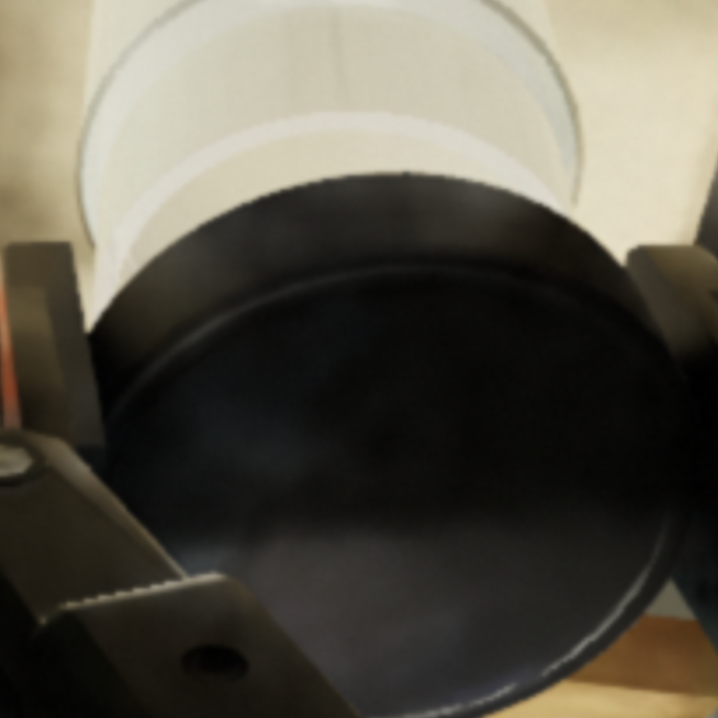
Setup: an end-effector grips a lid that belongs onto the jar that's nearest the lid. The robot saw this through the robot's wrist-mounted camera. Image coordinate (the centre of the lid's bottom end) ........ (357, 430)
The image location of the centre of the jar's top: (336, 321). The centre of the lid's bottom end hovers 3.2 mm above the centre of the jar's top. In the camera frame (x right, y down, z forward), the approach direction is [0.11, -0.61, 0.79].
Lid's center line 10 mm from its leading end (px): (378, 505)
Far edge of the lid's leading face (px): (377, 645)
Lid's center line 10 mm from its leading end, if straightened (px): (364, 510)
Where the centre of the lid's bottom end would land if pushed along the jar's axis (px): (355, 406)

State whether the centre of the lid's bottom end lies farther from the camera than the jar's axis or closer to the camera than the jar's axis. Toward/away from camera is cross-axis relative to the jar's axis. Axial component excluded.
Farther

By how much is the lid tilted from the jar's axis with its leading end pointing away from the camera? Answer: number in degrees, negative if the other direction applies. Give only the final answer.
2

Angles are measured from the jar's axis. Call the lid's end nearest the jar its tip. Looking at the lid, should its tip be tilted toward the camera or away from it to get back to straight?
toward
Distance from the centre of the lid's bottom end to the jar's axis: 9.3 mm
